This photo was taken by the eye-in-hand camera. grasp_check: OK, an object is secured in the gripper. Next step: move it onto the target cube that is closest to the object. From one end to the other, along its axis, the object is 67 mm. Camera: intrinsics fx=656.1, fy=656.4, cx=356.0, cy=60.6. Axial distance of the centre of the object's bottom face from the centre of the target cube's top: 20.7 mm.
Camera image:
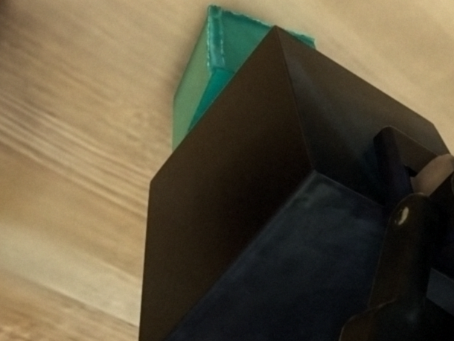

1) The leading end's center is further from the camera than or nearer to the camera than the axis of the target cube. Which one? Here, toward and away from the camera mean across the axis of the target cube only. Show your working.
Leading end at (296,151), target cube at (251,135)
Gap along the axis ≈ 20.7 mm
Pushed straight on, it lands at (287,114)
Its miss has a component of 12.8 px nearer to the camera
Scale that way ≈ 2.32 px/mm
Offset = 12.8 / 2.32 = 5.5 mm
So: nearer
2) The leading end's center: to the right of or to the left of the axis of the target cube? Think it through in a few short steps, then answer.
Leading end at (296,151), target cube at (251,135)
Gap along the axis ≈ 20.7 mm
Pushed straight on, it lands at (287,114)
Its miss has a component of 39.1 px to the right
Scale that way ≈ 2.9 px/mm
Offset = 39.1 / 2.9 = 13.5 mm
So: right
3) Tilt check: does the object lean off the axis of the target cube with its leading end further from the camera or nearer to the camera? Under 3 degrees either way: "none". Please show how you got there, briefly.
If it were straight, the object would be seen about 39° from end-on
It's seen about 38° from end-on
Its back end leans 39 - 38 = 1° nearer to the camera, so its leading end points further from the camera
So: none
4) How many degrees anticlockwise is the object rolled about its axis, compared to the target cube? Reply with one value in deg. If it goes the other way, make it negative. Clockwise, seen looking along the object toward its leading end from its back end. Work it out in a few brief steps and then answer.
Across its leading end, its midline runs from (237,220) to (360,76)
Matched to the target cube, that would run from (257,226) to (339,66)
So it's rolled about 14° clockwise
So: -14
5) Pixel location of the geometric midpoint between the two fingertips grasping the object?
(328,227)
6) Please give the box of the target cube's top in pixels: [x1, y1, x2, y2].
[166, 65, 336, 195]
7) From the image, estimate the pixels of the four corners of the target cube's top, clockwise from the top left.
(211,65), (336,101), (286,195), (166,169)
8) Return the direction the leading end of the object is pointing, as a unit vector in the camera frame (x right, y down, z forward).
[-0.22, -0.48, 0.85]
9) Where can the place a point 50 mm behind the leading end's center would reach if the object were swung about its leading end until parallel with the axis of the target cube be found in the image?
(324,270)
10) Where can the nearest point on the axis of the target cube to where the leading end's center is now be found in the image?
(257,173)
